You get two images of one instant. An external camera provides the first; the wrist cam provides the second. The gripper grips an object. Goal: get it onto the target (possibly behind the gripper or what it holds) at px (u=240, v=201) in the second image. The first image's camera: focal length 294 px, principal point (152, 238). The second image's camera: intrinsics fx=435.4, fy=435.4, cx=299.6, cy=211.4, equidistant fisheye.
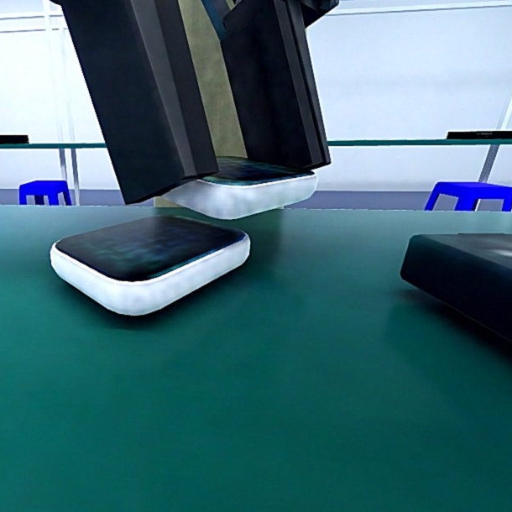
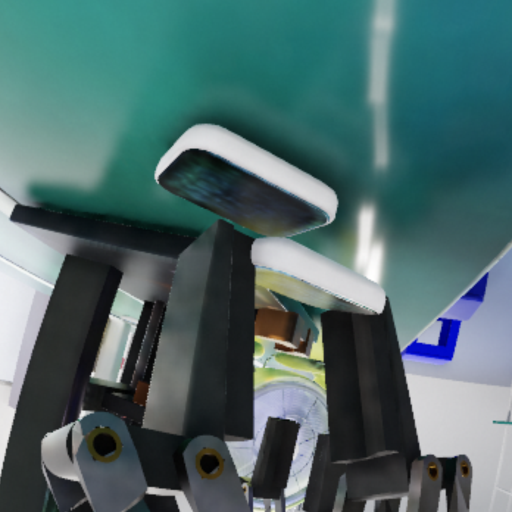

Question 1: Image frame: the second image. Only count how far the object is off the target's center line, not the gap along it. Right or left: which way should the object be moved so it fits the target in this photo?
left
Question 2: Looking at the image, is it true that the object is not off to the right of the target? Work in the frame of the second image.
No
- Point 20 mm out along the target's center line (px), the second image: (219, 267)
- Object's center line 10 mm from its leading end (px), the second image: (298, 289)
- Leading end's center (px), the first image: (226, 200)
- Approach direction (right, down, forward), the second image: [0.22, -0.89, 0.40]
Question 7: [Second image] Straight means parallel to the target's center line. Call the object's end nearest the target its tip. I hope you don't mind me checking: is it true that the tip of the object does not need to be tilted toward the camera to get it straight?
Yes
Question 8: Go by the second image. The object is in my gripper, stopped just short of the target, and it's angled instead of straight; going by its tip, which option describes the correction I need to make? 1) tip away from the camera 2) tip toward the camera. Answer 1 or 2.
1
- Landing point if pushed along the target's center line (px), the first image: (224, 219)
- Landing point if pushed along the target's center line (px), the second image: (311, 241)
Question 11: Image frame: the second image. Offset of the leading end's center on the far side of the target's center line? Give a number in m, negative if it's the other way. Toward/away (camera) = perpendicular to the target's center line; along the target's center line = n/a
+0.0159
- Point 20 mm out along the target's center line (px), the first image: (153, 160)
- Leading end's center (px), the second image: (307, 259)
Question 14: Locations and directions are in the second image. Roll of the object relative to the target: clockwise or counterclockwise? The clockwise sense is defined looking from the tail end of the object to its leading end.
Clockwise
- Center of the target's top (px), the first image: (154, 236)
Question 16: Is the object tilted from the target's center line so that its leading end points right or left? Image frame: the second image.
Right
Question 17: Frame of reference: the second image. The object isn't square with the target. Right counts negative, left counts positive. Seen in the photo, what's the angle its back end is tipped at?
3°
